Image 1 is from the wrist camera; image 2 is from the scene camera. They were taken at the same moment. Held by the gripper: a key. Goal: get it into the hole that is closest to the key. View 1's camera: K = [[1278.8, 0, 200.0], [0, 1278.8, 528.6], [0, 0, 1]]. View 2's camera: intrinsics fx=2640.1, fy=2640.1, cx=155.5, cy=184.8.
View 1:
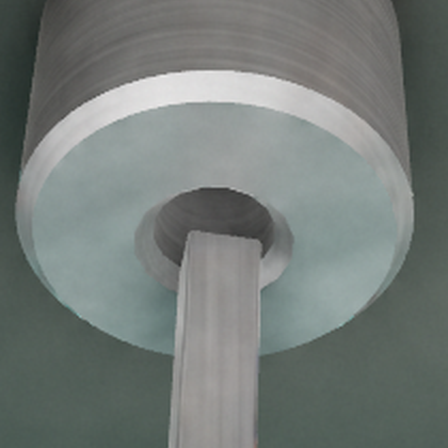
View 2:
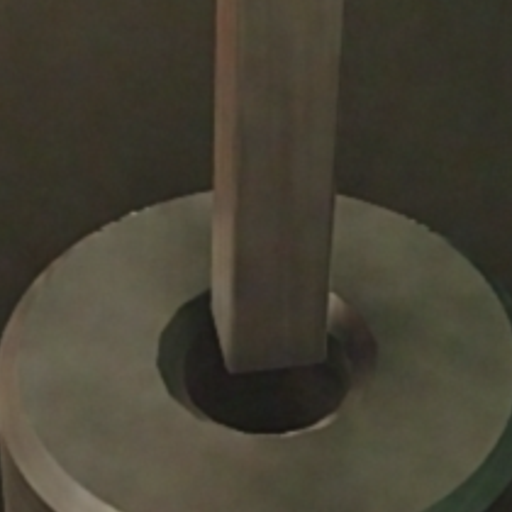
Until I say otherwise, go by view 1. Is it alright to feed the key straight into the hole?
Yes. It's lined up and straight, so slide it straight in.
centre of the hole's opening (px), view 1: [213, 245]
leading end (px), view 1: [219, 256]
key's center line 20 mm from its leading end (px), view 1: [213, 404]
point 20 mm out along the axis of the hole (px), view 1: [209, 391]
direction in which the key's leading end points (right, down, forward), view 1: [0.04, -0.87, 0.50]
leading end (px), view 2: [267, 337]
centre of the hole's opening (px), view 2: [267, 354]
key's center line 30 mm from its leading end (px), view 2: [279, 48]
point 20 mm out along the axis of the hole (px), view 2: [268, 168]
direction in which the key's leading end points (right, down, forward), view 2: [0.00, 0.73, 0.68]
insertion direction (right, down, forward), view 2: [0.02, 0.74, 0.67]
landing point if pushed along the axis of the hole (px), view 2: [267, 348]
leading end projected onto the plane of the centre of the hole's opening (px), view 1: [219, 247]
